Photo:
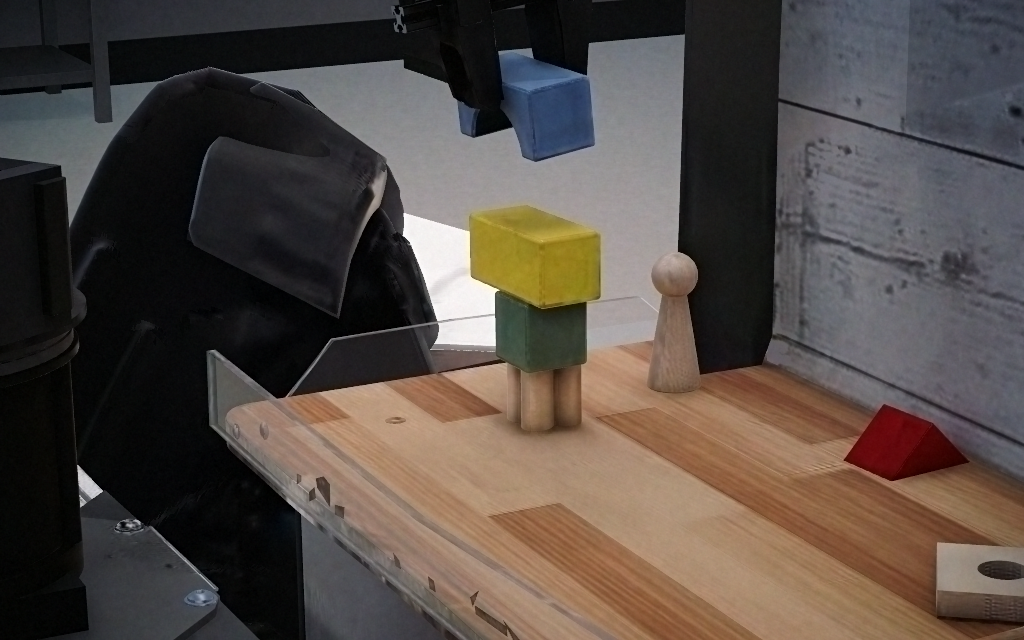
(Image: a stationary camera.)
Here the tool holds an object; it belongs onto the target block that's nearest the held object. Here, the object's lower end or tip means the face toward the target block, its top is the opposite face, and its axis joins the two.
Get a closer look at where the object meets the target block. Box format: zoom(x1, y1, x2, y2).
zoom(330, 80, 610, 360)
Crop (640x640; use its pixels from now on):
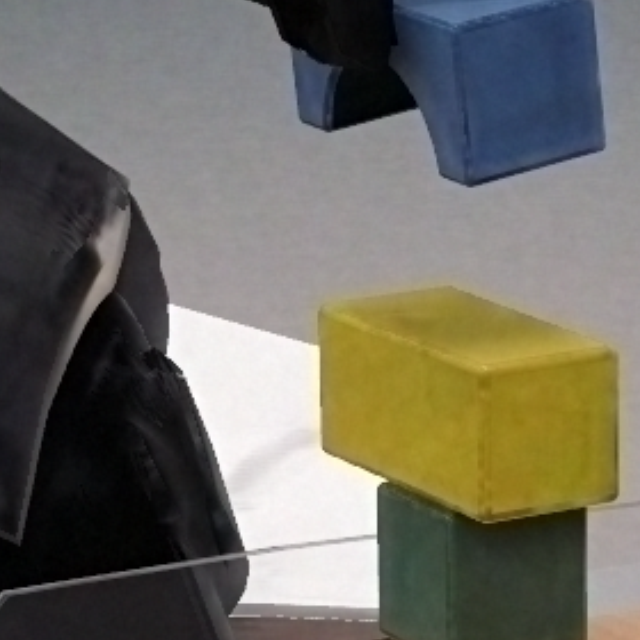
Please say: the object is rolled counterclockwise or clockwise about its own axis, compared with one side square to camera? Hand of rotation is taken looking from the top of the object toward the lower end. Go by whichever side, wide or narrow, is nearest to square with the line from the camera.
Counterclockwise
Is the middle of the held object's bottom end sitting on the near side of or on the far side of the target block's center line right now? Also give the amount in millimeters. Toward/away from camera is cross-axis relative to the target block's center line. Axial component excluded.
Far side, 7.3 mm
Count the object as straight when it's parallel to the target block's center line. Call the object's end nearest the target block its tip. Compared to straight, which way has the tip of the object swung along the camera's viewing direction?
Away from the camera
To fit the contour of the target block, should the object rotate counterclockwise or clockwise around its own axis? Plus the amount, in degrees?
Clockwise, 1 degree
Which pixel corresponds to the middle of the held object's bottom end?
(450, 137)
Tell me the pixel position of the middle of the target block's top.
(465, 323)
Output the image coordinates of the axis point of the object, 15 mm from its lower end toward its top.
(441, 56)
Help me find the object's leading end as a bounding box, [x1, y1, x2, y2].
[297, 87, 609, 190]
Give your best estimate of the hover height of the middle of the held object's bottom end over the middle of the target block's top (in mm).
32.7 mm
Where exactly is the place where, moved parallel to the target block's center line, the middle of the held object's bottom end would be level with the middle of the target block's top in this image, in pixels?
(452, 314)
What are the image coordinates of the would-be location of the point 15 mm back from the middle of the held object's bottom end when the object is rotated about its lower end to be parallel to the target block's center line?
(449, 54)
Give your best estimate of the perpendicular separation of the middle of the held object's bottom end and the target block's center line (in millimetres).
7.7 mm
